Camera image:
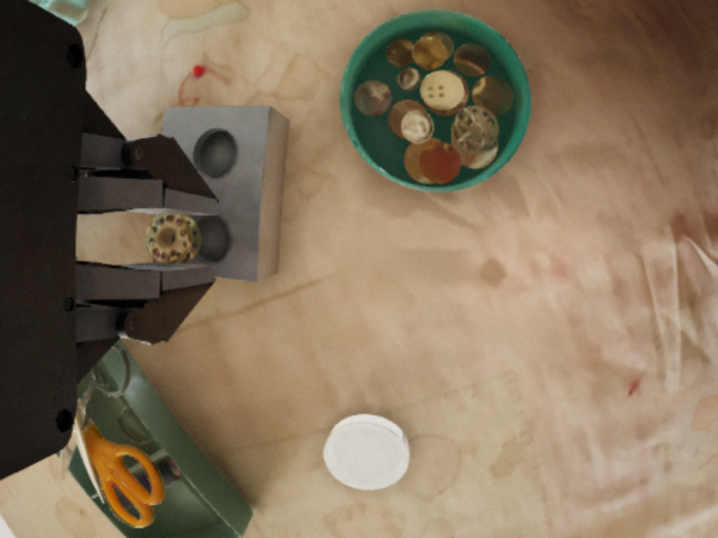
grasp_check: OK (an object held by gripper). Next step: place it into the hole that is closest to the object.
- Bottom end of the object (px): (178, 239)
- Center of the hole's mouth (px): (208, 238)
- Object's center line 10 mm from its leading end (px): (169, 239)
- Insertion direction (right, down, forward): [0.09, -0.06, 0.99]
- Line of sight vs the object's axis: 22 degrees
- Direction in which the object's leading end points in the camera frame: [-0.06, 0.00, 1.00]
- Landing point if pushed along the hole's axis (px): (198, 237)
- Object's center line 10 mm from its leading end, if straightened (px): (166, 241)
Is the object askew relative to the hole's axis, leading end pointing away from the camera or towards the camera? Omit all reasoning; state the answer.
Away
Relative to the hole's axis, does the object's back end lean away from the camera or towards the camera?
Towards
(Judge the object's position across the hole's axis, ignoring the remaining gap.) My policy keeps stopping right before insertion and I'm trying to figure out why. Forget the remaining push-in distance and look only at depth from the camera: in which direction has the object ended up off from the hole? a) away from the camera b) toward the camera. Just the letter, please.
a
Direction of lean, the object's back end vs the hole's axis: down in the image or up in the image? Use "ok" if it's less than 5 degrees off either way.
ok
